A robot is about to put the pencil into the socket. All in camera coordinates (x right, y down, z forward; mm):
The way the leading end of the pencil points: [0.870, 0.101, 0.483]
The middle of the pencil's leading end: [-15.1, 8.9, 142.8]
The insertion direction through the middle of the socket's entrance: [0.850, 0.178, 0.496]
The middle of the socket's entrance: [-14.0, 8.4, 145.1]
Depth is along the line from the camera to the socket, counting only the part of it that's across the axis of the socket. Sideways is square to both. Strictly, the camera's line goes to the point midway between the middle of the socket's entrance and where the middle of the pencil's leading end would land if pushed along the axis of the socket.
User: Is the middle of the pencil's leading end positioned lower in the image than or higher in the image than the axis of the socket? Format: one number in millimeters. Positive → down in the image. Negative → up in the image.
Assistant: 0.8

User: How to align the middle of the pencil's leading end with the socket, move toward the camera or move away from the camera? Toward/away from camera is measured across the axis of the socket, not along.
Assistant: away

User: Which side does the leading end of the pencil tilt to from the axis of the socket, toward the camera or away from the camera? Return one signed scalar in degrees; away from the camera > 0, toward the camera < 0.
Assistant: -1

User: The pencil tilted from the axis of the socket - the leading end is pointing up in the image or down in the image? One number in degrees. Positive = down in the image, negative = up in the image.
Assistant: -4
